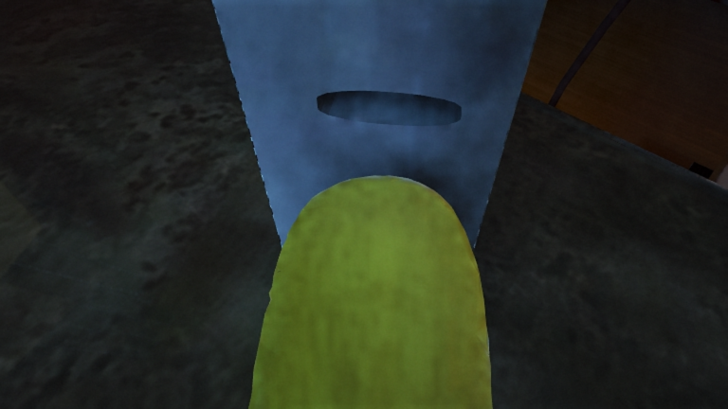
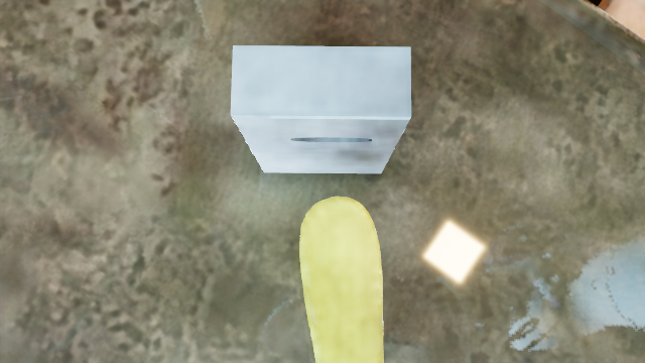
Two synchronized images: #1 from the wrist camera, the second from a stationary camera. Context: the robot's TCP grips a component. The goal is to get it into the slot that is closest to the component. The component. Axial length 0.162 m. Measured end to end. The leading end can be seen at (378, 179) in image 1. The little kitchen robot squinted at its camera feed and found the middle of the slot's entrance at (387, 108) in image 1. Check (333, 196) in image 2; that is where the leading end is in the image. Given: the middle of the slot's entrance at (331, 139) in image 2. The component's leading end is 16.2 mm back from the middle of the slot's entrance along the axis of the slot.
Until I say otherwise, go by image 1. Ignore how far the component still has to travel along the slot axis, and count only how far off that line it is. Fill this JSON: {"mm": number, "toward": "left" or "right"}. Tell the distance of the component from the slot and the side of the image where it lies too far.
{"mm": 0.7, "toward": "right"}

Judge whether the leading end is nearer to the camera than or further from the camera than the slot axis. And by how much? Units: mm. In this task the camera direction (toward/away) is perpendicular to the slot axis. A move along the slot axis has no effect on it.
Nearer, 0.2 mm

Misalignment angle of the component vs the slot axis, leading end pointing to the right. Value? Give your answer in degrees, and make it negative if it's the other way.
-7.8

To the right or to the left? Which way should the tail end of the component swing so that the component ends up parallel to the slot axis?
Left

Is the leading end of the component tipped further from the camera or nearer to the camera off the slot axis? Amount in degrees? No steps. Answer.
Nearer, 0.2°
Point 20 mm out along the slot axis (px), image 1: (368, 200)
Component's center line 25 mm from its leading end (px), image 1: (377, 371)
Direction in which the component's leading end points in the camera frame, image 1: [0.03, -0.76, 0.65]
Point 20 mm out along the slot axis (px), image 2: (330, 210)
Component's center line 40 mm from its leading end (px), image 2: (352, 342)
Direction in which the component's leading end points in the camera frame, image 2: [-0.12, -0.98, 0.13]
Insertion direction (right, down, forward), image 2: [0.01, -0.99, 0.15]
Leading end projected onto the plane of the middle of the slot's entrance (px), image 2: (334, 139)
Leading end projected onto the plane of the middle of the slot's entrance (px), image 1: (392, 108)
